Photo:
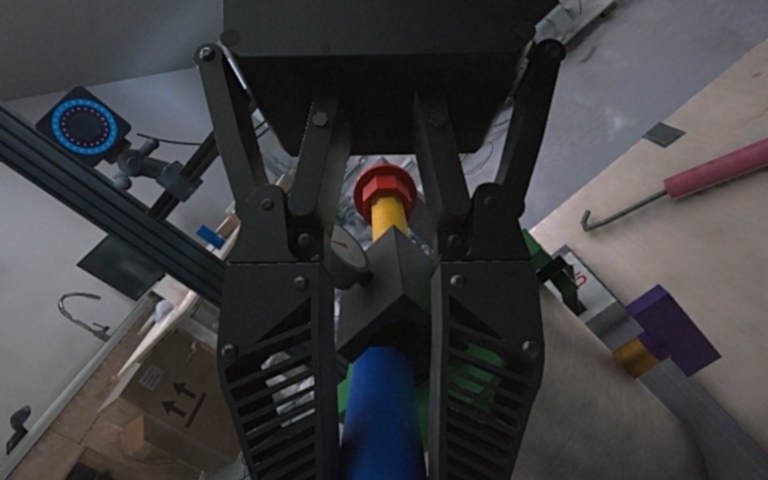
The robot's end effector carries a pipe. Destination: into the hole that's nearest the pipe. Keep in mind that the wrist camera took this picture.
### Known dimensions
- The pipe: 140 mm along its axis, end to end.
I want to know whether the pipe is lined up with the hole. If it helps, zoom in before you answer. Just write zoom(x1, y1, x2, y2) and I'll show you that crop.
zoom(260, 190, 550, 480)
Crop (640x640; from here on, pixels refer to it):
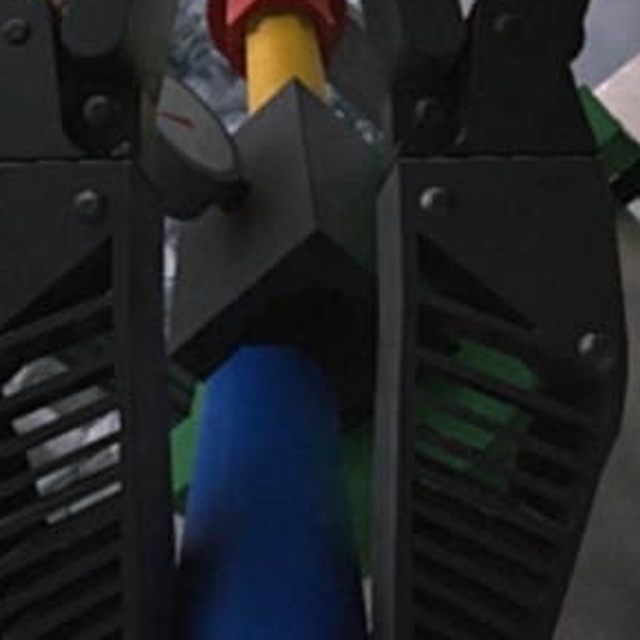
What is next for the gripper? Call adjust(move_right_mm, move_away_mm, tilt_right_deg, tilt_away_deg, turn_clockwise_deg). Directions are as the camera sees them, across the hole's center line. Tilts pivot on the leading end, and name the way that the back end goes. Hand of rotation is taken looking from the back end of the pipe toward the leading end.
adjust(8.5, -3.9, 1, 16, 0)
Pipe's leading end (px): x=269, y=401
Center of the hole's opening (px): x=314, y=353
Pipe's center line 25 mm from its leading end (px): x=269, y=482
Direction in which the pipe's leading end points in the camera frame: [0.00, -0.16, 0.99]
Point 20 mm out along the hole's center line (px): x=323, y=437
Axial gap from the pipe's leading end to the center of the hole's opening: 7.1 mm
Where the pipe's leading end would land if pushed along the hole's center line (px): x=268, y=373
